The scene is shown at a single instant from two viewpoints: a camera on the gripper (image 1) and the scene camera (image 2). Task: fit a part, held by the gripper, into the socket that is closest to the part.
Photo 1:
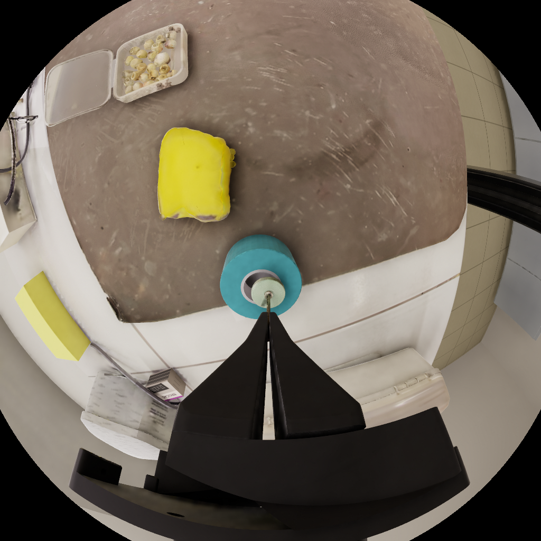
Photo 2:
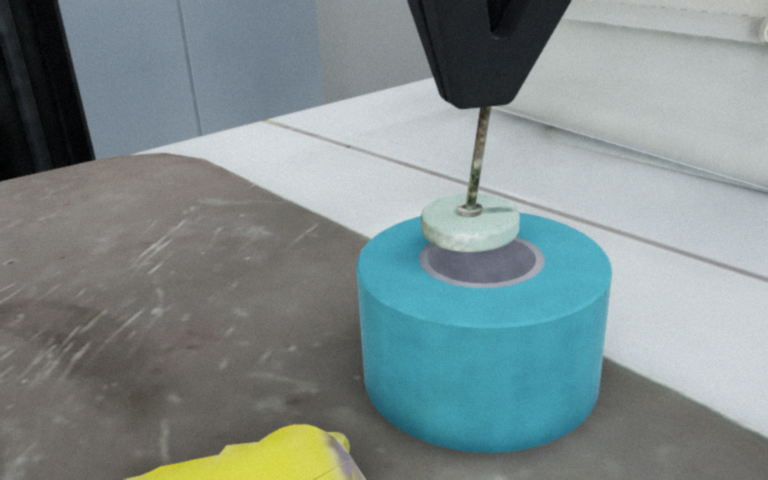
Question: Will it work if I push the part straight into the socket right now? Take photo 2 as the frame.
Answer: No. Tilt the part's back end 2° farther from the camera, pivoting on its leading end. Move the part 2.8 mm right and 3.4 mm closer to the camera. Then guide it straight in.
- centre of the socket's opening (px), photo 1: [261, 287]
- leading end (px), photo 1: [268, 291]
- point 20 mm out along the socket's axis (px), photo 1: [263, 304]
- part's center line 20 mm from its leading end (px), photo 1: [269, 307]
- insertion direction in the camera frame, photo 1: [-0.09, -0.45, 0.89]
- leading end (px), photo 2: [469, 230]
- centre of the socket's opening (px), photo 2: [481, 257]
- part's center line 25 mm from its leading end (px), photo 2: [469, 128]
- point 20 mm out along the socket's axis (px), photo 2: [482, 177]
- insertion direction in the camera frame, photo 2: [0.05, 0.90, 0.43]
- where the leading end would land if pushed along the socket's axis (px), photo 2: [469, 250]
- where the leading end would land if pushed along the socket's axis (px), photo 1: [267, 287]
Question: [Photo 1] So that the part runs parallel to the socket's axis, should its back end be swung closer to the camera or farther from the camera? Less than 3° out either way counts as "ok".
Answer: ok
